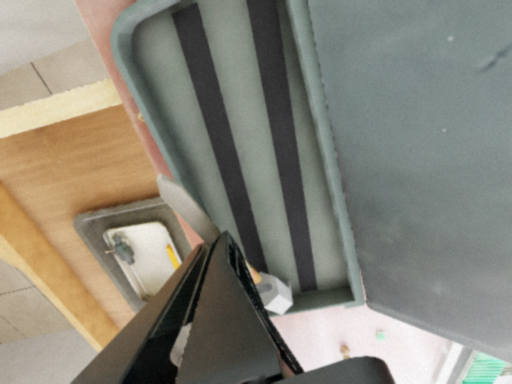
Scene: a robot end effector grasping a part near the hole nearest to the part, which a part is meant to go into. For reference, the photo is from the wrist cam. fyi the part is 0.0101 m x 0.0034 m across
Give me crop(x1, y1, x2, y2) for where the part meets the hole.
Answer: crop(210, 250, 310, 350)
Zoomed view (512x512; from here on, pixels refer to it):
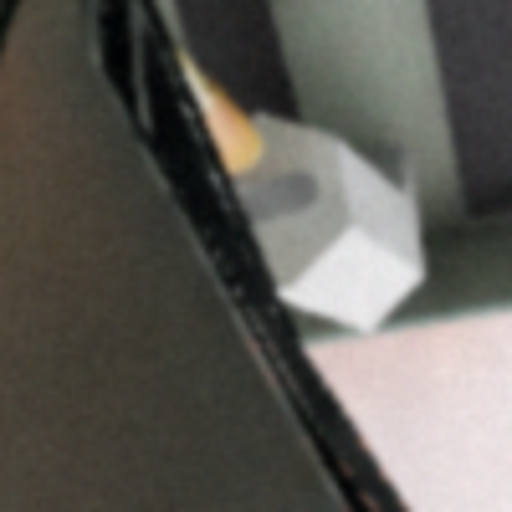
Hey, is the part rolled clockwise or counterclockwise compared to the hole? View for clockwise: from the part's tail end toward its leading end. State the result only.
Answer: counterclockwise
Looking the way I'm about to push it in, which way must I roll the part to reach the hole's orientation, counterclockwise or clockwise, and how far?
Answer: Clockwise, 7°.
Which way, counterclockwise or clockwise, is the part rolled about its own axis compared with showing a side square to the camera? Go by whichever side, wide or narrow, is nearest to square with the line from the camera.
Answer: clockwise
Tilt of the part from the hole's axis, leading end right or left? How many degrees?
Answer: Unclear from this view: probably between 19° left and 18° right. A closer look or another angle would help.
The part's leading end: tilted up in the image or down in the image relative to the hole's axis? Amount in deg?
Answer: Can't tell exactly from this view: probably between 5° up and 32° down. A closer look or another angle would help.
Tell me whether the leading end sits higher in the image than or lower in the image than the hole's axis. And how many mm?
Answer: 3.8 mm higher
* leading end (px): (224, 164)
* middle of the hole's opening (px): (270, 198)
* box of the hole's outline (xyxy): [223, 171, 319, 226]
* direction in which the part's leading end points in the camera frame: [0.37, 0.65, 0.66]
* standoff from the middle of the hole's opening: 1.3 mm
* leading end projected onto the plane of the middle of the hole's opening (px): (227, 166)
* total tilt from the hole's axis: 13°
